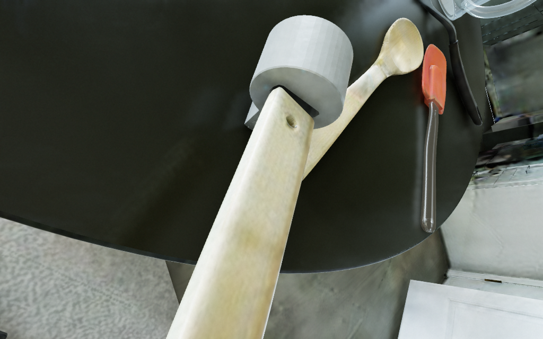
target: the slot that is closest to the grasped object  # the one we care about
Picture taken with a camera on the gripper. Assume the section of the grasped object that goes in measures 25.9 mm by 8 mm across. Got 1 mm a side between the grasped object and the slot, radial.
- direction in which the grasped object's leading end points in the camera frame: [0.25, -0.72, 0.65]
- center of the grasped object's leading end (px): [293, 105]
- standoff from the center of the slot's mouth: 4.9 mm
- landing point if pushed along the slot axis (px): [295, 97]

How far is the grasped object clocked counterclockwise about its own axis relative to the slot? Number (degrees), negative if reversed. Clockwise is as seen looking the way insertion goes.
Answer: 0

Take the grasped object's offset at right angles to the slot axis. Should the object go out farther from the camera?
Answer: Yes

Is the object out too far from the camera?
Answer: No
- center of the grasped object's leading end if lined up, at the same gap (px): [292, 110]
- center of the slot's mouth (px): [294, 102]

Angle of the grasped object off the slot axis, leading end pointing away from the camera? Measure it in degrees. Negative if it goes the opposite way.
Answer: 18

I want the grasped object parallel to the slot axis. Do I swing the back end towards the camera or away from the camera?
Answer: away
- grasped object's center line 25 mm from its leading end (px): [281, 139]
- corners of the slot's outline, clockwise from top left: [267, 91], [279, 82], [321, 113], [308, 120]
